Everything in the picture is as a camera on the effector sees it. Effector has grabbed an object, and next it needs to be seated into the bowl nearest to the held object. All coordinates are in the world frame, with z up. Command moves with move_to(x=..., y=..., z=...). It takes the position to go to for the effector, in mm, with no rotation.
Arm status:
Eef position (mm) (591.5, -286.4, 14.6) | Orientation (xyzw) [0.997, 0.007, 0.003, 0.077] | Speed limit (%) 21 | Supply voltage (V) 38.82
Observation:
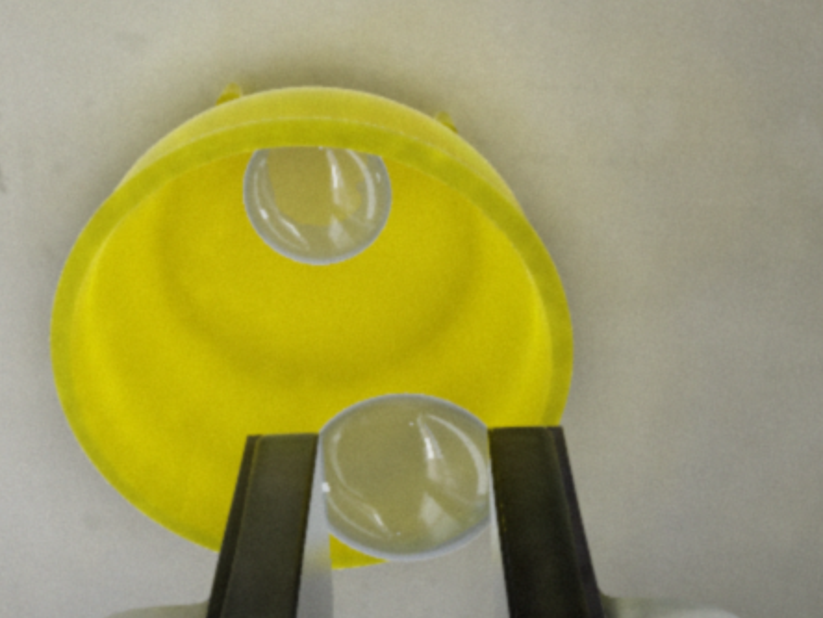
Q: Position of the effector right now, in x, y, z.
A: (591.5, -286.4, 14.6)

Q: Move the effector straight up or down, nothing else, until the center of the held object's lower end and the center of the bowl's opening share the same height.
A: move_to(x=591.5, y=-286.4, z=-1.7)
